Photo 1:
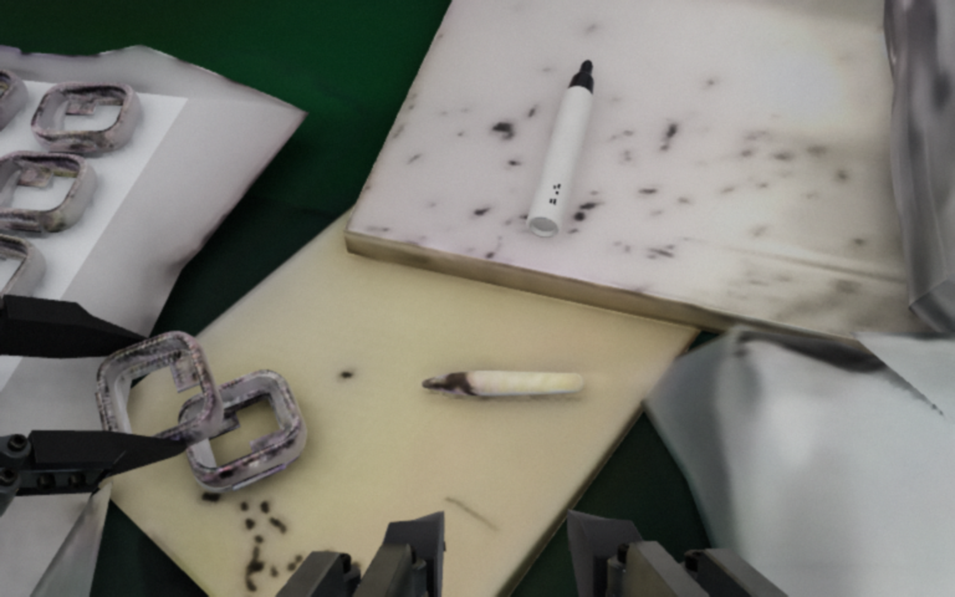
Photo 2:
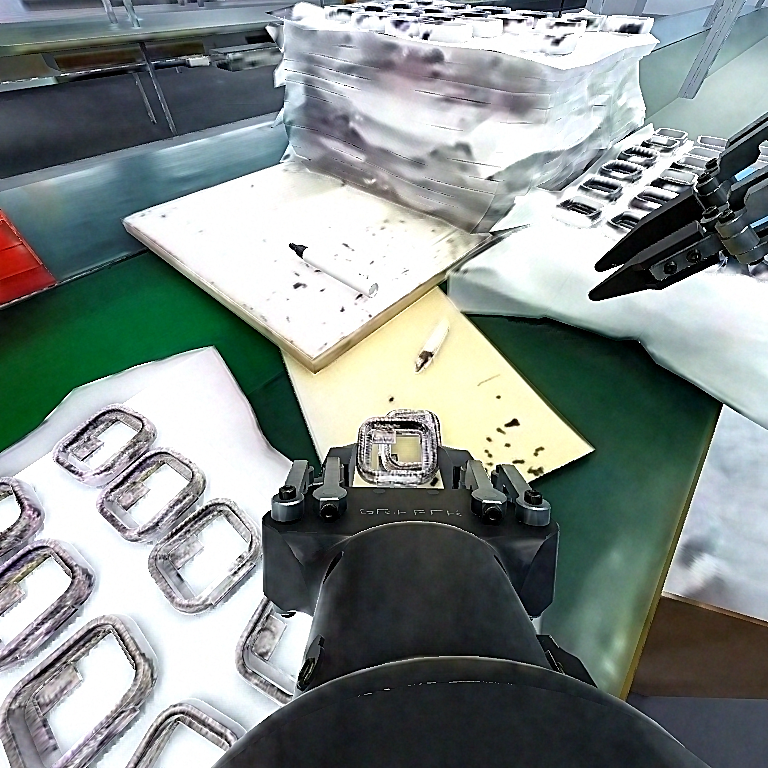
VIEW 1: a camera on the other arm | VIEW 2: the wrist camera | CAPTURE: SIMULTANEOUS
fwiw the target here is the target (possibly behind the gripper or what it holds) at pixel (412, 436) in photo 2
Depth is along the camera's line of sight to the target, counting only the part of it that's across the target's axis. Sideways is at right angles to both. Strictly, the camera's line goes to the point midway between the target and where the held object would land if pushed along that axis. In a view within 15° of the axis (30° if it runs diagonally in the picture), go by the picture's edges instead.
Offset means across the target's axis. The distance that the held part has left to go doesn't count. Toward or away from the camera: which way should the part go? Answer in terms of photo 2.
Away from the camera
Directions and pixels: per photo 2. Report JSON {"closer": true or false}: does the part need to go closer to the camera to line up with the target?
{"closer": false}
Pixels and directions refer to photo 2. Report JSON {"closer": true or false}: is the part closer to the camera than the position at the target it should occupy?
{"closer": true}
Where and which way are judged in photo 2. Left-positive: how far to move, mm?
-9 mm
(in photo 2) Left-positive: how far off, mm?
9 mm
